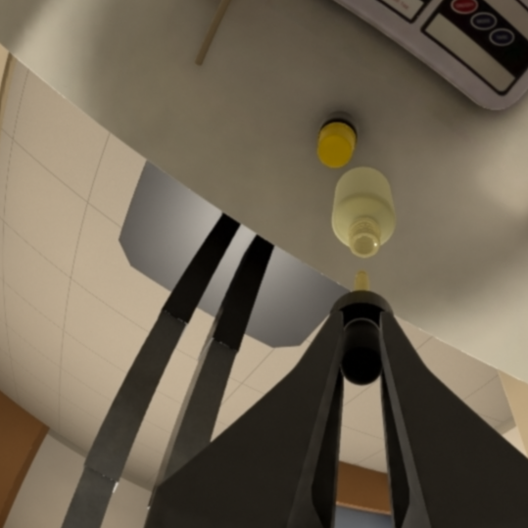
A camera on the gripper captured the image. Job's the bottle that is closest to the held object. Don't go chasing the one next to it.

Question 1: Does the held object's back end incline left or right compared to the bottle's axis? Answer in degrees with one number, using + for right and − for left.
-0.1
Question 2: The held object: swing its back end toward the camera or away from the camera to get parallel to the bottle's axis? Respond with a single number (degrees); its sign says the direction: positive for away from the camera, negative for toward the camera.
20.8
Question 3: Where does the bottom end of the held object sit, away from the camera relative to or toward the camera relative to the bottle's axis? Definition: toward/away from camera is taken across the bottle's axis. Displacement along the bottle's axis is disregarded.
away
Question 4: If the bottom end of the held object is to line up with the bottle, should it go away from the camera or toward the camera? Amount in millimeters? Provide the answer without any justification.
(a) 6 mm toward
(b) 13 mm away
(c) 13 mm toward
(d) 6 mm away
a
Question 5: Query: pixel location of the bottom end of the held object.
(361, 274)
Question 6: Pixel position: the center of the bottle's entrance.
(364, 245)
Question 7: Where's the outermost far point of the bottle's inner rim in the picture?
(364, 253)
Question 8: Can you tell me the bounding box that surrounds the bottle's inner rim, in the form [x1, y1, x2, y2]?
[354, 236, 374, 253]
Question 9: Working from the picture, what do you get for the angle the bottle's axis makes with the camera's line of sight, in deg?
31.9°
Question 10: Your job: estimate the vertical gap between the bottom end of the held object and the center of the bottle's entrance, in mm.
20 mm
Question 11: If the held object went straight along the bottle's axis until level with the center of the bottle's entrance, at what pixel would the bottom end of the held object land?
(361, 253)
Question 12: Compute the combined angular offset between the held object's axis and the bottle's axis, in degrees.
20.8°
